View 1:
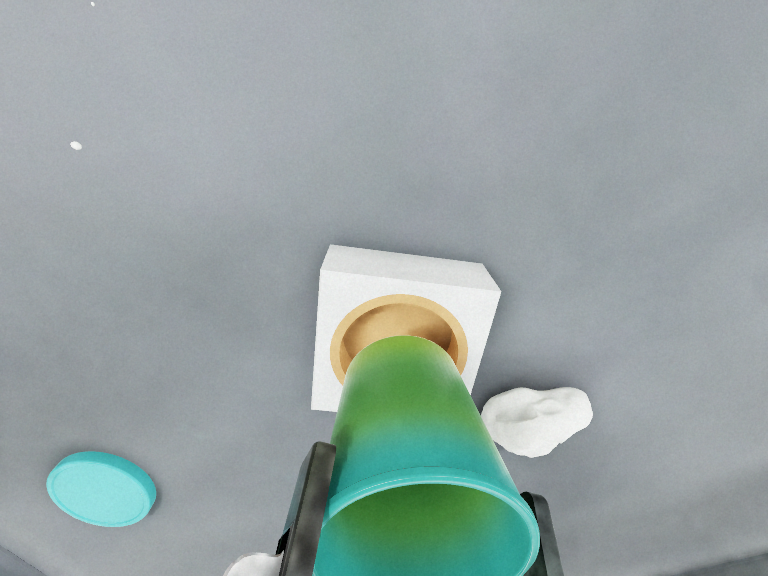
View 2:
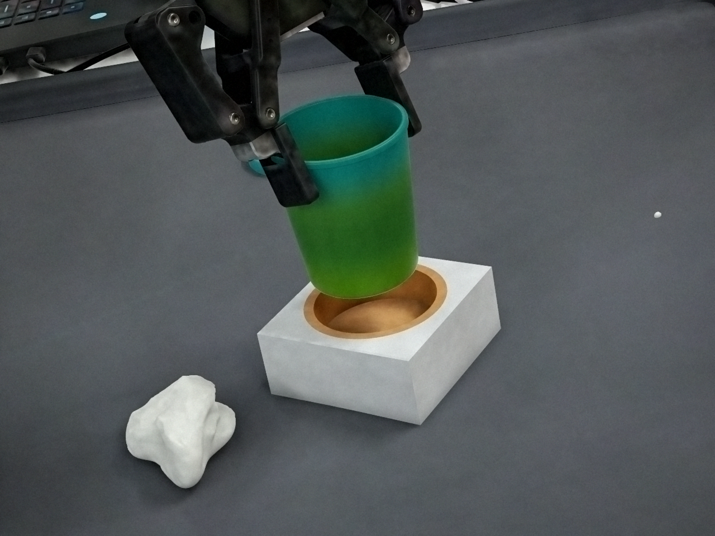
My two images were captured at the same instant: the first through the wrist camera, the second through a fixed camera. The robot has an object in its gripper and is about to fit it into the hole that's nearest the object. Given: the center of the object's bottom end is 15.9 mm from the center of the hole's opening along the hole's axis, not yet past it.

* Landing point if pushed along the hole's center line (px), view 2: [370, 299]
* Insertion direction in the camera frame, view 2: [0.17, 0.85, 0.49]
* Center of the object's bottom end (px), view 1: [401, 380]
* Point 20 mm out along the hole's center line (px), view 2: [368, 263]
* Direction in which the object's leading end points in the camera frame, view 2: [0.18, 0.84, 0.51]
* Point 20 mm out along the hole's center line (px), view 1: [400, 382]
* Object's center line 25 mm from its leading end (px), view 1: [405, 420]

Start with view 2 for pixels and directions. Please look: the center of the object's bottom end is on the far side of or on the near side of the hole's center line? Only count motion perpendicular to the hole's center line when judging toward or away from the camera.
Far side

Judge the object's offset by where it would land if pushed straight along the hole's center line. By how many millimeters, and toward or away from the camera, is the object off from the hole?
1 mm away from the camera.

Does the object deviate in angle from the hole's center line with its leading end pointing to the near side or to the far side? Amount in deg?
Far side, 1 deg

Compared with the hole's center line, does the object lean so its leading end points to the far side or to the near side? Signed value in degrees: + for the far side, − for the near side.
1
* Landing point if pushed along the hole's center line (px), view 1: [399, 359]
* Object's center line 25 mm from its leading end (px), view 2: [355, 225]
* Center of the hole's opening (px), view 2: [375, 298]
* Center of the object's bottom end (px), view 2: [364, 270]

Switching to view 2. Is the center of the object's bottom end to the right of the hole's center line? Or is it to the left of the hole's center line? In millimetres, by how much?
Left, 2 mm
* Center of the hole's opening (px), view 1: [398, 356]

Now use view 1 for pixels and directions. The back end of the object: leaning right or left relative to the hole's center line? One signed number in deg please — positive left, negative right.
-1

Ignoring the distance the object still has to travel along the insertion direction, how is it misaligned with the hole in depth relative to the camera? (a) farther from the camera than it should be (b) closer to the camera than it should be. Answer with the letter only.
a

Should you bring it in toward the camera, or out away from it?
In toward the camera
